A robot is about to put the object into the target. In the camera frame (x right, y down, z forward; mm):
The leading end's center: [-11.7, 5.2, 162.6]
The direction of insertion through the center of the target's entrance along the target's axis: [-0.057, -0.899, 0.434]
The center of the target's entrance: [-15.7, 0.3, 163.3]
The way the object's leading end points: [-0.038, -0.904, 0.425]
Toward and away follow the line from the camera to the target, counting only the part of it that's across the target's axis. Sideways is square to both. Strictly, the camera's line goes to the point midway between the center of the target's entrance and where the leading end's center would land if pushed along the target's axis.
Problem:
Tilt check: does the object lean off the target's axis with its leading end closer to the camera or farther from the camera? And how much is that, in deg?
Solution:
Closer, 1°
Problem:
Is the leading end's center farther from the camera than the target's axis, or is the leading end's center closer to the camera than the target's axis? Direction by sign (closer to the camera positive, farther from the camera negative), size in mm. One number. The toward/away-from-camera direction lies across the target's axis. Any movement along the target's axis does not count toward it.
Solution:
-1.2
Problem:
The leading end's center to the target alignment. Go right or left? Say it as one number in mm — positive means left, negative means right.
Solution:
3.8
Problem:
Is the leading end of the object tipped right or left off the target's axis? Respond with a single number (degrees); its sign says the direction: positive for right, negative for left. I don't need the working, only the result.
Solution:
1
